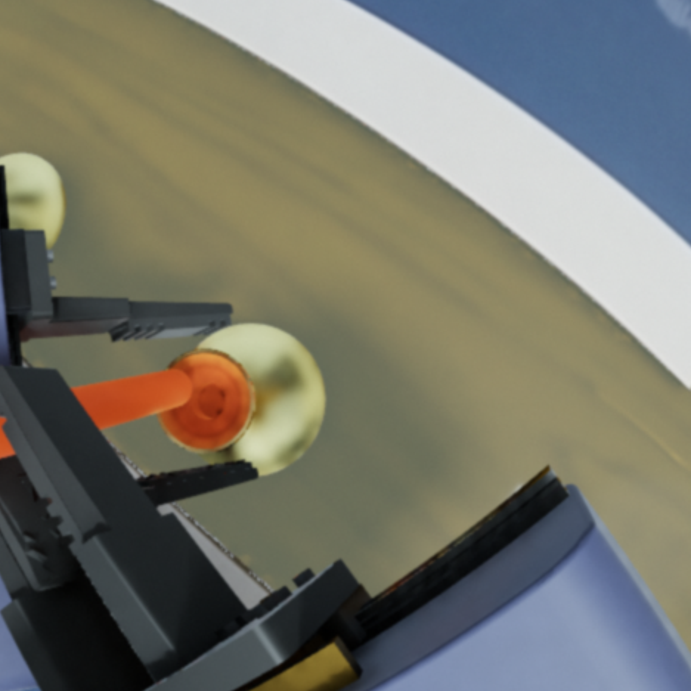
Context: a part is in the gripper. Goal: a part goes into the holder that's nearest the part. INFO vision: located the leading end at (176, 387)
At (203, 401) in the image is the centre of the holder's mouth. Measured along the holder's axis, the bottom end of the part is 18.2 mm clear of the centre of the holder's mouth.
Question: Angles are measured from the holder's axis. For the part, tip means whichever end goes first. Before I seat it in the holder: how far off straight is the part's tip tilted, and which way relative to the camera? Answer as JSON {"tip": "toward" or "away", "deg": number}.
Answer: {"tip": "toward", "deg": 6}

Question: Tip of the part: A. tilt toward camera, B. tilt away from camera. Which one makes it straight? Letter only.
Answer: B

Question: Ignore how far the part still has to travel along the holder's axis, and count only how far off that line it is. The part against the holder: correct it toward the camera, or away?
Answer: toward the camera

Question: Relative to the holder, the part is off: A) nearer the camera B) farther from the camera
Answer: B

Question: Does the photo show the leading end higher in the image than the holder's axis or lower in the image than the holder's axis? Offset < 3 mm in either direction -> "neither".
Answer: higher

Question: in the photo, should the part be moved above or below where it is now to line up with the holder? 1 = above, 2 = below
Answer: 2

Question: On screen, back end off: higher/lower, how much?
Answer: Lower, 7°

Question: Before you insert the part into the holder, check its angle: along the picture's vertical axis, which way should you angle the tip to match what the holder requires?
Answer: Down

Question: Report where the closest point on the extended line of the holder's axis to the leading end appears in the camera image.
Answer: (186, 401)

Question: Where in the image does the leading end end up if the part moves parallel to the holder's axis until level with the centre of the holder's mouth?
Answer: (193, 388)

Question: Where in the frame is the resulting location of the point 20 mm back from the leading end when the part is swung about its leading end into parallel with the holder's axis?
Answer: (152, 386)
